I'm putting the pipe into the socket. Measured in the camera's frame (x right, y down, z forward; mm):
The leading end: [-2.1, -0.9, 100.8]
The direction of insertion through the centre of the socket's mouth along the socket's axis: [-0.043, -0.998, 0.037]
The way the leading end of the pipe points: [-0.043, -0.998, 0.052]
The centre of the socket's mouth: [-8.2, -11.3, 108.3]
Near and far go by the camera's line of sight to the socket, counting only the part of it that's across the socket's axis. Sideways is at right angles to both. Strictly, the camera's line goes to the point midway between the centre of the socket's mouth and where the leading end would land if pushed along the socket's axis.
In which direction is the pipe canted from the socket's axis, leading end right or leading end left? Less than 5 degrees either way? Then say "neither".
neither
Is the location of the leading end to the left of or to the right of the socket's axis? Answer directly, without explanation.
Right
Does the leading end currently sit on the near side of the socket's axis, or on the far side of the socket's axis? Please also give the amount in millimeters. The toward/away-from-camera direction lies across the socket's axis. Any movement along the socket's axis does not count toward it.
7.3 mm to the near side
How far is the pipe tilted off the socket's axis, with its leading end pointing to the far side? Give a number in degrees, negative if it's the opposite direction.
1
